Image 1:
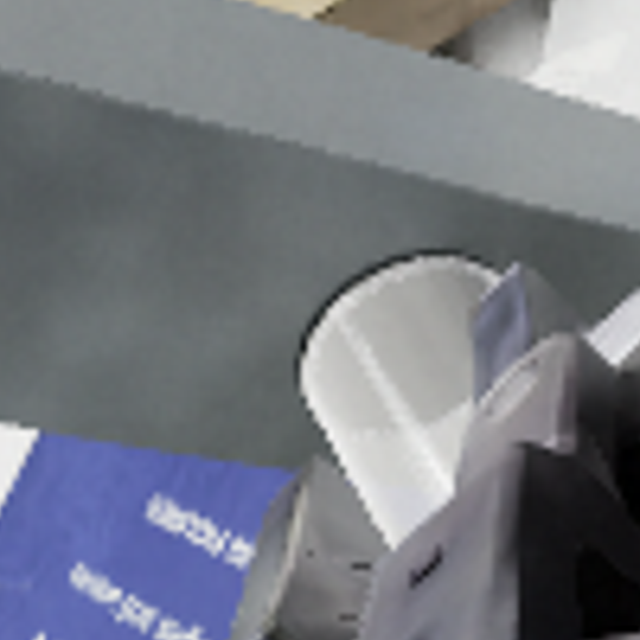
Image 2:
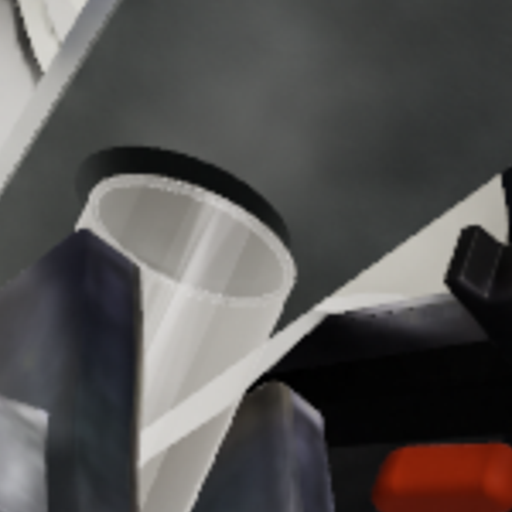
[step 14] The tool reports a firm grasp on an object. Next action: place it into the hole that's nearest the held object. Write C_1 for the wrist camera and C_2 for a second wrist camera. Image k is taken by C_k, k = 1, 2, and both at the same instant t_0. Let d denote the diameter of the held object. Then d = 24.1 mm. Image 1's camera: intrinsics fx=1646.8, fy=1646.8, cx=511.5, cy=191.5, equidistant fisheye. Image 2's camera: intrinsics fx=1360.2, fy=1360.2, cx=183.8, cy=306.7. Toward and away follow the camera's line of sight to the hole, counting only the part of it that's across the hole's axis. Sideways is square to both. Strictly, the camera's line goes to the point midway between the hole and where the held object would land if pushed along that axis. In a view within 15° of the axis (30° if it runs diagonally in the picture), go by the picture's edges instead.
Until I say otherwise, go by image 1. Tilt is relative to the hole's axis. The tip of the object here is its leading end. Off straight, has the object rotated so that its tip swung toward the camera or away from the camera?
Toward the camera

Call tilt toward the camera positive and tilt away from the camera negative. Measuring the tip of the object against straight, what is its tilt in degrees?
+3.6°

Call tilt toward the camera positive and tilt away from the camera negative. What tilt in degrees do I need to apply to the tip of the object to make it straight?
-3.6°

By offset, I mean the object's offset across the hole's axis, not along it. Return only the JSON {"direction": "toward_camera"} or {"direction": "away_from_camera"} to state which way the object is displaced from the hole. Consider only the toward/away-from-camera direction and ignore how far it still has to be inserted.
{"direction": "toward_camera"}
